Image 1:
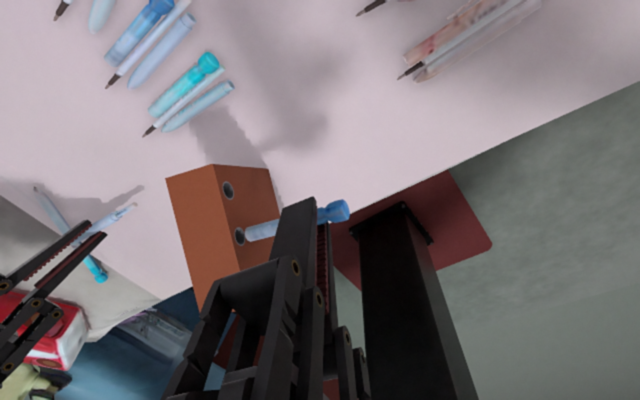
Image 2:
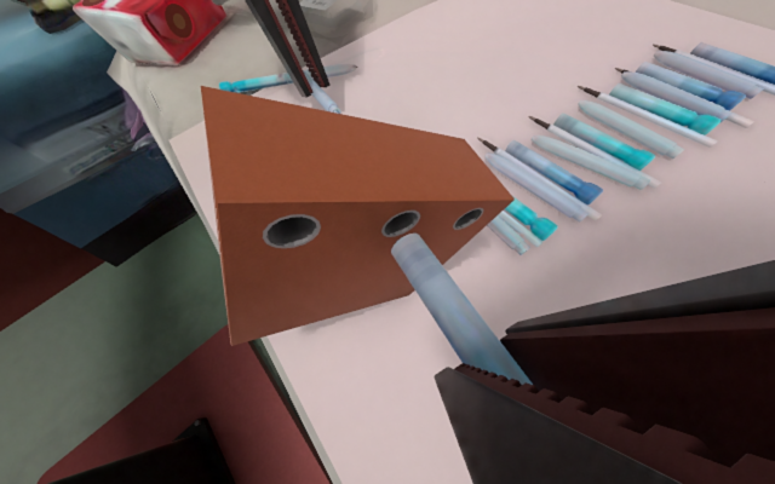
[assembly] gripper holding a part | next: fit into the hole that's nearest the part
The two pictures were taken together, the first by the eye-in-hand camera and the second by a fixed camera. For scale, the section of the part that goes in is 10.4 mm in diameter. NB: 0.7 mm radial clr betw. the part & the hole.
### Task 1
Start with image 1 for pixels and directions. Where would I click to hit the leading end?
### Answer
[249, 234]
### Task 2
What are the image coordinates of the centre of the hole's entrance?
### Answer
[240, 236]
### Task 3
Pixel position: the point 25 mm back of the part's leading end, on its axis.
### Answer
[278, 226]
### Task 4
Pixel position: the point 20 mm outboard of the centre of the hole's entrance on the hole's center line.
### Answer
[265, 230]
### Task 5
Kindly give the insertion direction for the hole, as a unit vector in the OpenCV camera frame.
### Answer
[-0.94, 0.23, 0.25]
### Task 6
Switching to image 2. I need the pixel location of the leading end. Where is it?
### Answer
[405, 244]
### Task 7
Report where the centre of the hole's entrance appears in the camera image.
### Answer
[401, 224]
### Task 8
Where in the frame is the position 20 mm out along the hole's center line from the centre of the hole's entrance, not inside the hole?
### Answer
[430, 278]
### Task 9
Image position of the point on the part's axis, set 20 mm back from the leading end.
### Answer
[442, 297]
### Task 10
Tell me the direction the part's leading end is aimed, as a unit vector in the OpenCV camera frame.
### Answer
[-0.48, -0.72, 0.50]
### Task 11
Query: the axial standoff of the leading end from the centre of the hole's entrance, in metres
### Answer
0.0064
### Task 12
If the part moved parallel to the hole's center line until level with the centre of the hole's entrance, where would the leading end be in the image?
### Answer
[397, 229]
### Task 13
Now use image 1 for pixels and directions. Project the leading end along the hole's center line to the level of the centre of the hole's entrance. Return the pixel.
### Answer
[241, 236]
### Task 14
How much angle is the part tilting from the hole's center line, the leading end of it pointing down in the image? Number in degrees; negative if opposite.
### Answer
1
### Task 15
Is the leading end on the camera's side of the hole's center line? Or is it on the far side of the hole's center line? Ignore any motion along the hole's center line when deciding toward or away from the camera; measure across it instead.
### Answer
far side
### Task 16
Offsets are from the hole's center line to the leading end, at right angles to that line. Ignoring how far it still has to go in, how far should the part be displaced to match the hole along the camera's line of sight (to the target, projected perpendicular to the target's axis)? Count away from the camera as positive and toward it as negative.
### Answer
-2.4 mm
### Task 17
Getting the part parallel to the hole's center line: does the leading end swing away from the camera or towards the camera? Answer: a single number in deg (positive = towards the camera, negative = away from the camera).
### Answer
8
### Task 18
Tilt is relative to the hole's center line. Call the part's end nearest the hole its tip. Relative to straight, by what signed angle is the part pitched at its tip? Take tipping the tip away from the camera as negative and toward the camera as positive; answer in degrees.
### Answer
-8°
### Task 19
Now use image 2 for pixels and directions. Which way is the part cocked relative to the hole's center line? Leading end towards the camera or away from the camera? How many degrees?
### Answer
4° away
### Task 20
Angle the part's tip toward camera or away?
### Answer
toward
